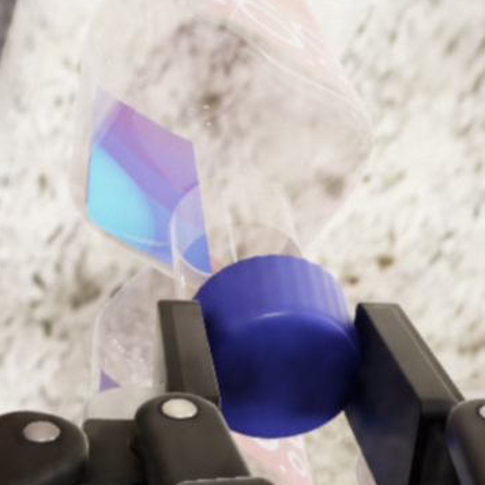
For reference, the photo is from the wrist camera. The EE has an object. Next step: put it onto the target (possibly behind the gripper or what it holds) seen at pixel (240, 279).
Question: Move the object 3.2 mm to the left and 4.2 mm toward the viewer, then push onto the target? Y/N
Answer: Yes. It's already straight, so go ahead.
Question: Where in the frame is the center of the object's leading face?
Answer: [266, 323]
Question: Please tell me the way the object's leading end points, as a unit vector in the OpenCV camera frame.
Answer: [0.01, -0.59, 0.81]
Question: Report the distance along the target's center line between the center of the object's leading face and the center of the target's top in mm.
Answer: 10.4 mm
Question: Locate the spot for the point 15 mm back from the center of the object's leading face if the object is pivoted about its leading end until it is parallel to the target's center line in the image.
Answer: [277, 372]
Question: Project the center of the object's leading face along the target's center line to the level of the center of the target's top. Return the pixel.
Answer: [260, 294]
